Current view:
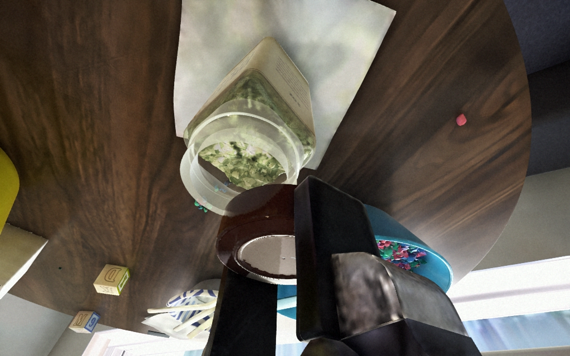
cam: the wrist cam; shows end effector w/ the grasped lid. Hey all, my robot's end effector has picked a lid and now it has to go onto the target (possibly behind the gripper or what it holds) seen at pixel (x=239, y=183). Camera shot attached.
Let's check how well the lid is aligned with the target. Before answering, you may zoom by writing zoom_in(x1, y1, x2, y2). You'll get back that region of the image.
zoom_in(100, 0, 410, 310)
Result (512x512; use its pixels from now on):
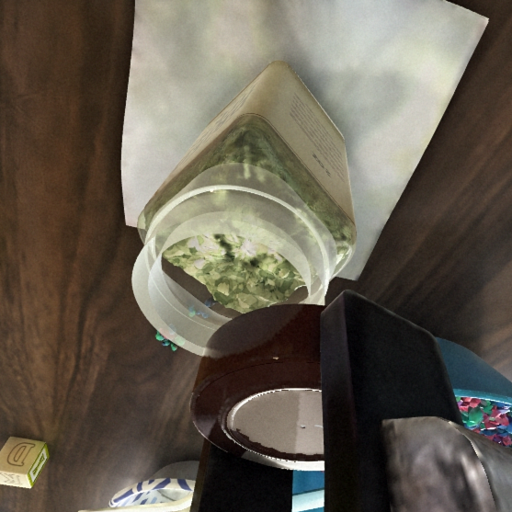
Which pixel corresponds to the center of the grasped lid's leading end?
(305,374)
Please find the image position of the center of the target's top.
(229,302)
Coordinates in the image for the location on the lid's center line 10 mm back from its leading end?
(303,415)
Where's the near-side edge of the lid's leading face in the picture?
(324,303)
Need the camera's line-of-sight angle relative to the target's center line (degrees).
43
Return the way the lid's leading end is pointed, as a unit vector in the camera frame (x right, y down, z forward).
[0.04, -0.69, 0.73]
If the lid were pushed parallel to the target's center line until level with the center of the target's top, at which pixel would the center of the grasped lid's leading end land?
(305,361)
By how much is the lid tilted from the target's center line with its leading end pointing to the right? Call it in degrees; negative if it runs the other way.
0
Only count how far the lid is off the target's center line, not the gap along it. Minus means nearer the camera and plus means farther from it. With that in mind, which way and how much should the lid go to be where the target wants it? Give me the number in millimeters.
-14.9 mm
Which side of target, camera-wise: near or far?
Far.
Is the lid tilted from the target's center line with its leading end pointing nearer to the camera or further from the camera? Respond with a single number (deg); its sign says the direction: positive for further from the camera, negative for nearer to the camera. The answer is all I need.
-3
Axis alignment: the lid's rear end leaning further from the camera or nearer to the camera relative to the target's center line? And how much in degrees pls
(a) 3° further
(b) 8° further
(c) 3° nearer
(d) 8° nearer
a
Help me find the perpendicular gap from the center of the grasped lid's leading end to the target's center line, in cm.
2.31
